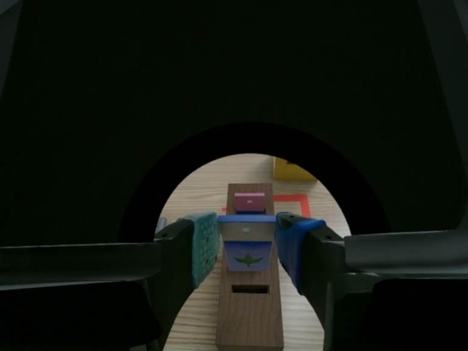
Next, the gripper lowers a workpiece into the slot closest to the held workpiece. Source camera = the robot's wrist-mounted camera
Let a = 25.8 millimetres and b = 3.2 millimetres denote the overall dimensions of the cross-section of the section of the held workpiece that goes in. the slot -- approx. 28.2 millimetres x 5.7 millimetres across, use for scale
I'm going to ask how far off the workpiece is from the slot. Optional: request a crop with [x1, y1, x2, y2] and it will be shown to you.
[130, 140, 330, 340]
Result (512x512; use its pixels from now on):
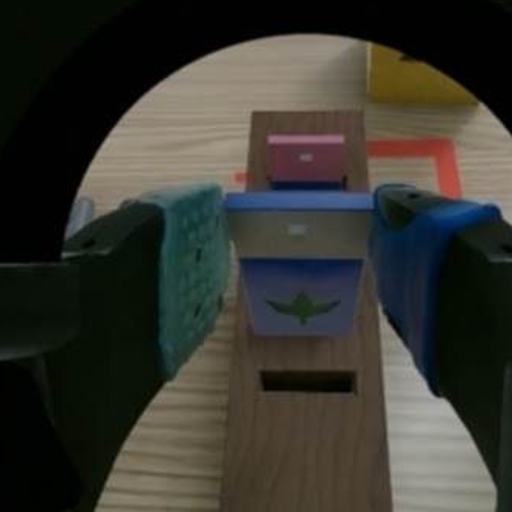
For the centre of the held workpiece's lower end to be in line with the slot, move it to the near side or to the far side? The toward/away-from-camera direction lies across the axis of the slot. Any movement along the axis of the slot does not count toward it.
Near side
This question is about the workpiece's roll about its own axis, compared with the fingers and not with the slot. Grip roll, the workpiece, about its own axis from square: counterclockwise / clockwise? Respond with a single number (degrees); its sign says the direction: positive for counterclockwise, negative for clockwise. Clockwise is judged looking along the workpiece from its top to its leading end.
-1
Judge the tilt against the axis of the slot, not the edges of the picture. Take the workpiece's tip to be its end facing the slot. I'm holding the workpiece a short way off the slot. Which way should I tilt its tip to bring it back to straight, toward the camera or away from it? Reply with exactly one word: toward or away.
toward
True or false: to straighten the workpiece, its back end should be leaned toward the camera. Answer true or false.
false
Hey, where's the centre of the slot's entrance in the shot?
(306, 382)
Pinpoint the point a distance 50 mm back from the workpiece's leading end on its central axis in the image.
(301, 257)
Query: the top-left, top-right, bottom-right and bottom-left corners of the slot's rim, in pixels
(258, 370), (354, 372), (355, 394), (257, 392)
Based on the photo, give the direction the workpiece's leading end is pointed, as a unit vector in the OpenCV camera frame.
[0.05, 0.58, 0.81]
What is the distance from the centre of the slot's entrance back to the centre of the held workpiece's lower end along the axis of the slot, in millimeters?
32.9 mm
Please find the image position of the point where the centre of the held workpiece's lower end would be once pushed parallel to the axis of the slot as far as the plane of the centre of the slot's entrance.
(305, 378)
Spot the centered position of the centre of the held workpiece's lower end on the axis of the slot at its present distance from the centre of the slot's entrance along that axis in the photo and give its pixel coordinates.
(303, 334)
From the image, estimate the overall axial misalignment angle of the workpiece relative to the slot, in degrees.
8 degrees
